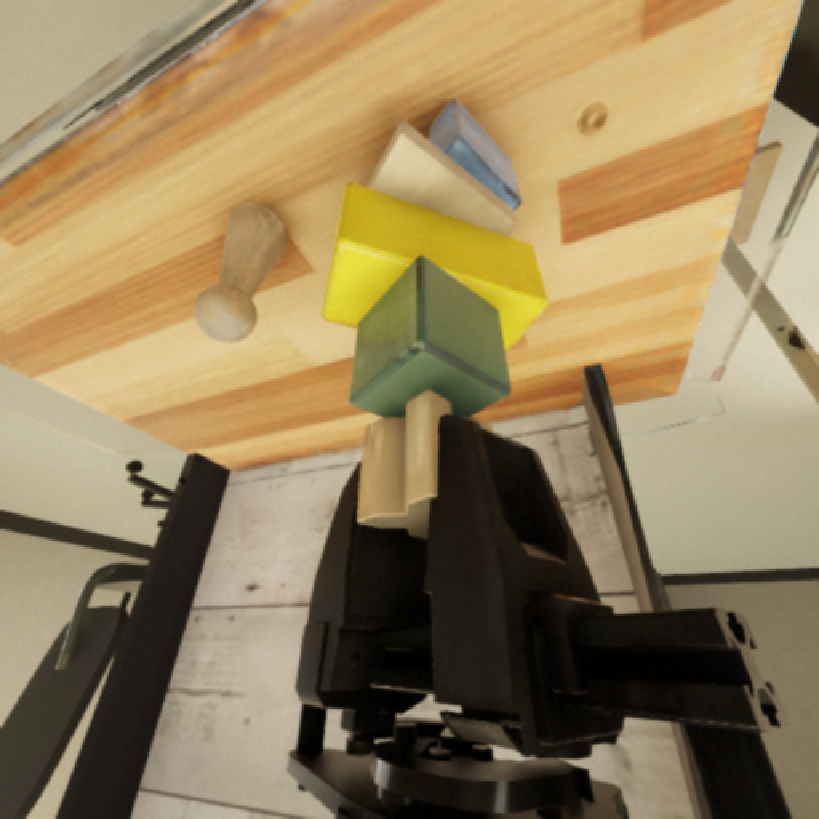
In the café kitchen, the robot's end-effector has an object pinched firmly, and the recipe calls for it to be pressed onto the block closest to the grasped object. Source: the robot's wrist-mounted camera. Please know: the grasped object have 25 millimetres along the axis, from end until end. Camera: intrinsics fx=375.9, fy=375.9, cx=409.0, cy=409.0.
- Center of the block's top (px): (428, 400)
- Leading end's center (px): (427, 427)
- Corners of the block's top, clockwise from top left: (346, 405), (421, 342), (514, 394), (433, 440)
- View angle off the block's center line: 56°
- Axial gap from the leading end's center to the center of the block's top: 2.5 mm
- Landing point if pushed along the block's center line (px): (427, 419)
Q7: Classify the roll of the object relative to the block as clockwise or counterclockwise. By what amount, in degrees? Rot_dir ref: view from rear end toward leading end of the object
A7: Clockwise, 6°
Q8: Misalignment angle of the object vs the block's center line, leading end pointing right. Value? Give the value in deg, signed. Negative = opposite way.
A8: -1
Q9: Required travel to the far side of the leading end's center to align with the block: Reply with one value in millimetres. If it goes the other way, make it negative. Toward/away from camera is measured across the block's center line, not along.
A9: -8.9
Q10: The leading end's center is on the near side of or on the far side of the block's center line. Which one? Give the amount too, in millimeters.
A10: Far side, 8.9 mm
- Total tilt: 1°
